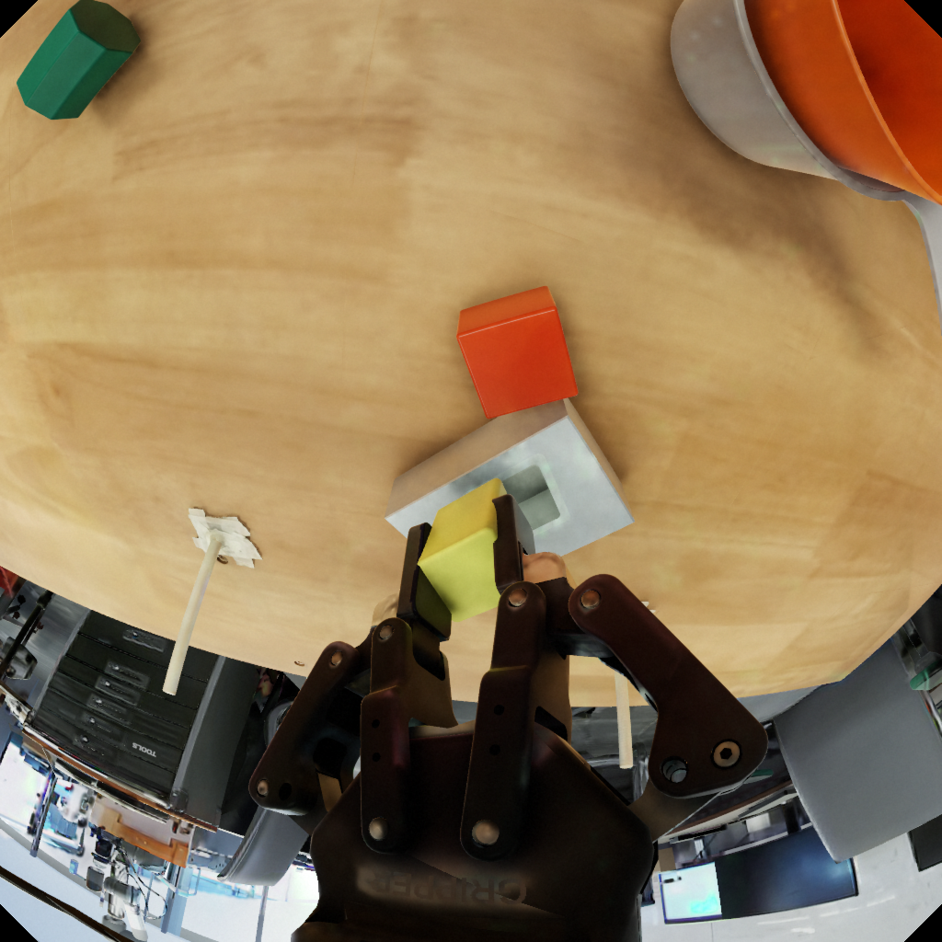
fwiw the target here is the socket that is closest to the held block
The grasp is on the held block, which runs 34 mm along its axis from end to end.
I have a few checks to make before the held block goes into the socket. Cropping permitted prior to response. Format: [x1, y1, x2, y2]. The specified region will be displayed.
[340, 420, 630, 710]
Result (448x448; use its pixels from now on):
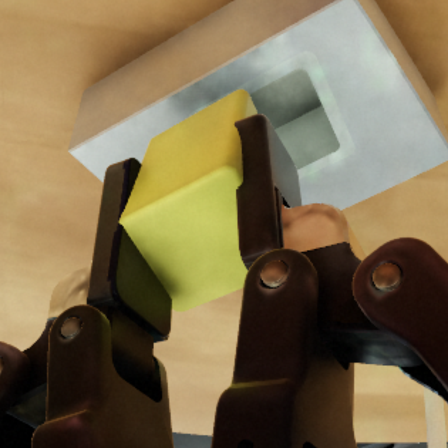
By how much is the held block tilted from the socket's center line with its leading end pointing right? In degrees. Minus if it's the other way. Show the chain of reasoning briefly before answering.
Leading end at [219, 159]
30 mm back along its center line: [204, 235]
If it were straight, that would be at [218, 255]
The difference has a component of 11.8 px left
At about 4.7 px/mm, that's 11.8 / 4.7 = 2.5 mm
Its rear end leans asin(2.5 / 30) = 5° that way, so its leading end points right
Final answer: +5
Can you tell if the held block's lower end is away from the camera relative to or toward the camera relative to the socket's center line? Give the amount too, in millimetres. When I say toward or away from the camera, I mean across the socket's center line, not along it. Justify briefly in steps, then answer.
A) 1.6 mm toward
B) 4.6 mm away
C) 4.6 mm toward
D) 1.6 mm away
Leading end at [219, 159], socket at [274, 133]
Gap along the axis ≈ 10.6 mm
Pushed straight in, it lands at [220, 131]
Its miss has a component of 4.7 px toward the camera
Scale that way ≈ 2.89 px/mm
Offset = 4.7 / 2.89 = 1.6 mm
Final answer: A
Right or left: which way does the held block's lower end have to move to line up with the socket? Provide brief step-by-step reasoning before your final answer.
Leading end at [219, 159], socket at [274, 133]
Gap along the axis ≈ 10.6 mm
Pushed straight in, it lands at [220, 131]
Its miss has a component of 54.6 px left
Scale that way ≈ 3.86 px/mm
Offset = 54.6 / 3.86 = 14.1 mm
Final answer: right
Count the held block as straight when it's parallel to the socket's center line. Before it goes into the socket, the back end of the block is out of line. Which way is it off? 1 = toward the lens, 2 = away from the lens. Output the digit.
1
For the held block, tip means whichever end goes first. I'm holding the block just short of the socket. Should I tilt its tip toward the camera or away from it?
Toward the camera.
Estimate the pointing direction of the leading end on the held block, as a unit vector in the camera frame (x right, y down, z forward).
[0.13, -0.43, 0.89]
